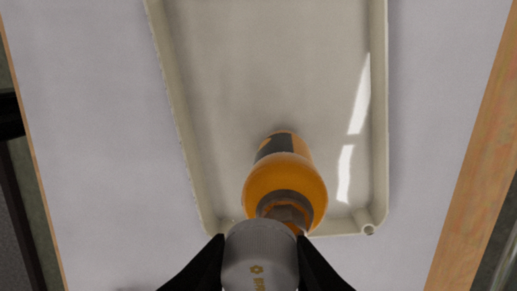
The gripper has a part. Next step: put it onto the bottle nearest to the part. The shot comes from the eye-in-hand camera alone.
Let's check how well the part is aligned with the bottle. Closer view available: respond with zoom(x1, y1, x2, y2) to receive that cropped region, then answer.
zoom(150, 91, 350, 291)
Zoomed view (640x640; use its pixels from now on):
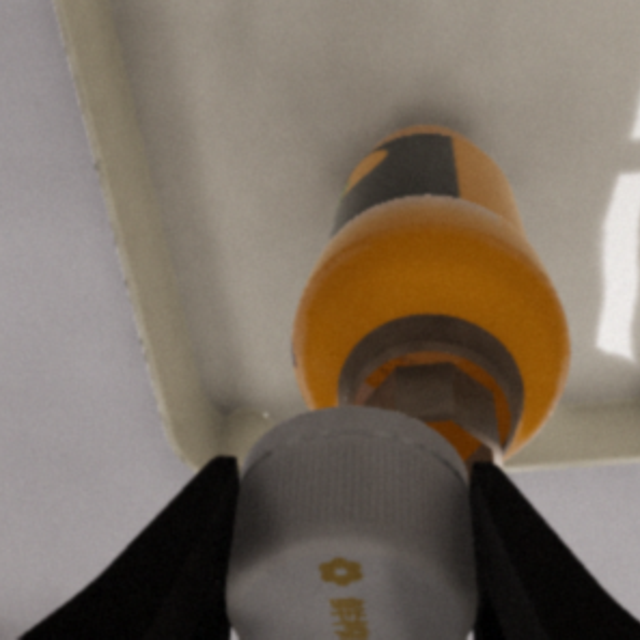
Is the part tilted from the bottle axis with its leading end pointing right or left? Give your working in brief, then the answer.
Leading end at [354, 485]
10 mm back along its center line: [352, 551]
If it were straight, that would be at [348, 538]
The difference has a component of 4.4 px right
At about 7.92 px/mm, that's 4.4 / 7.92 = 0.6 mm
Its tail end leans asin(0.6 / 10) = 3° that way, so its leading end points left
=> left
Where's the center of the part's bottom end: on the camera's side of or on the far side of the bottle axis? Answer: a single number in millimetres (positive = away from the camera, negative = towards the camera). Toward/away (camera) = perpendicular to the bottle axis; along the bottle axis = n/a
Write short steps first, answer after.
Leading end at [354, 485], bottle at [431, 476]
Gap along the axis ≈ 24.0 mm
Pushed straight on, it lands at [364, 388]
Its miss has a component of 84.0 px towards the camera
Scale that way ≈ 5.11 px/mm
Offset = 84.0 / 5.11 = 16.4 mm
=> -16.4
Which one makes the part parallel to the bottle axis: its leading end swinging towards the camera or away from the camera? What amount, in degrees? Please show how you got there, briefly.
Leading end at [354, 485]
10 mm back along its center line: [352, 551]
If it were straight, that would be at [348, 538]
The difference has a component of 14.1 px away from the camera
At about 6.41 px/mm, that's 14.1 / 6.41 = 2.2 mm
Its tail end leans asin(2.2 / 10) = 13° that way, so its leading end points towards the camera
=> away, 13°
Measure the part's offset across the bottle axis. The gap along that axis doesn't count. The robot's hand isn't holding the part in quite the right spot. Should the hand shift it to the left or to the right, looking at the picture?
It should shift it to the right.
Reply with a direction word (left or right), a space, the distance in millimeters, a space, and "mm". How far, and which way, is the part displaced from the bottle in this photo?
left 11.7 mm
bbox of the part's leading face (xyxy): [240, 404, 468, 555]
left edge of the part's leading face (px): [240, 483]
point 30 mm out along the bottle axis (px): [435, 621]
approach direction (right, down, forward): [0.08, -0.31, 0.95]
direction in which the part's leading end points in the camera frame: [0.03, -0.52, 0.86]
